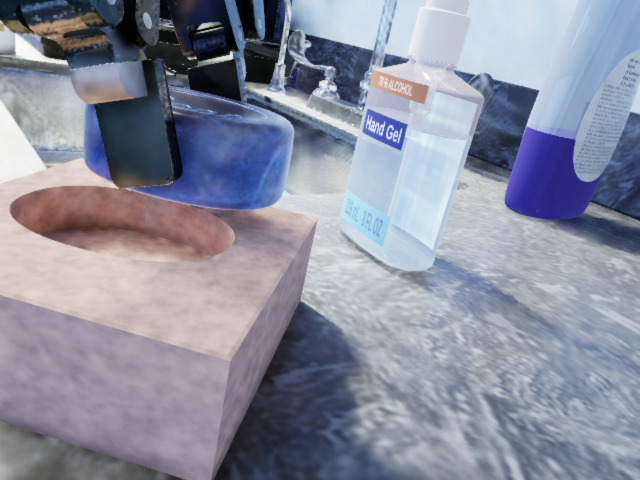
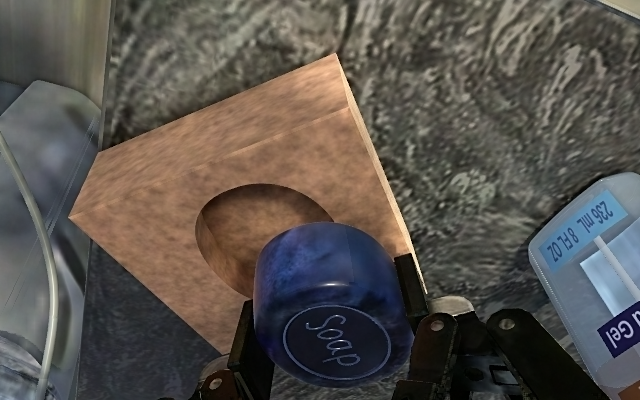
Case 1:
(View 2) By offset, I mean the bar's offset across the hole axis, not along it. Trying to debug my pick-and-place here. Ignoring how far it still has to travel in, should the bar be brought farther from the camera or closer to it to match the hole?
Closer
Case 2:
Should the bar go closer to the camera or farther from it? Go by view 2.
Closer
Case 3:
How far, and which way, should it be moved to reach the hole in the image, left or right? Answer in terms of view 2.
21.6 mm left
